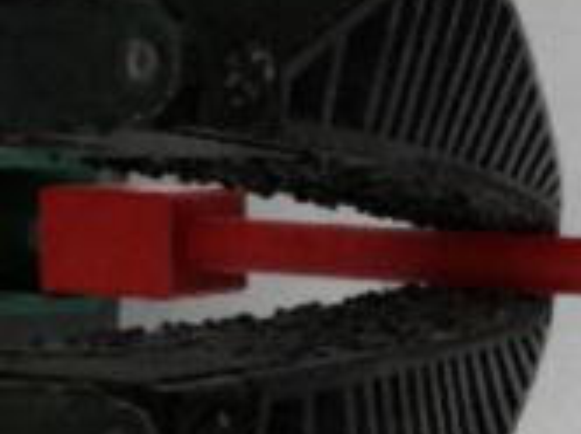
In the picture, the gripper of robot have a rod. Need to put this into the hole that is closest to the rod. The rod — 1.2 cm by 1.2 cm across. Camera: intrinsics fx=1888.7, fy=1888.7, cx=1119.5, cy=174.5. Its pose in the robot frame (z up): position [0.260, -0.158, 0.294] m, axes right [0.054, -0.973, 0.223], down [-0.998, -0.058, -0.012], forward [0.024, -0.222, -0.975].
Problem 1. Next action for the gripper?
Swing the rod's back end 4° farther from the camera, pivoting on its leading end. Turn it 5° clockwise, as seen from its back end. Move the rod 5 mm farther from the camera. Then guide it straight in.
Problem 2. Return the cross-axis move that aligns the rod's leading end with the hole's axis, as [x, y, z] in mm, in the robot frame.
[-0.3, -2.4, -4.0]
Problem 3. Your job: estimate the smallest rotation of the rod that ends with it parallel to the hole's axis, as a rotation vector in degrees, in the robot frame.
[4, 0, 0]
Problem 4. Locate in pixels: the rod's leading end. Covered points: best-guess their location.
(39, 232)
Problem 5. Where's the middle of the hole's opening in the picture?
(42, 234)
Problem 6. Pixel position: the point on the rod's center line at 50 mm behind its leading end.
(368, 253)
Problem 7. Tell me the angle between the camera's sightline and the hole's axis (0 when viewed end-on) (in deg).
43°
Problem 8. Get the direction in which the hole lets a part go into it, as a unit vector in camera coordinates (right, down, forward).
[-0.95, -0.04, 0.31]
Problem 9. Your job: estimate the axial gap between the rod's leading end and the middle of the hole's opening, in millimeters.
5 mm
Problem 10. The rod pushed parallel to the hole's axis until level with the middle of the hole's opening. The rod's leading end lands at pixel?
(9, 230)
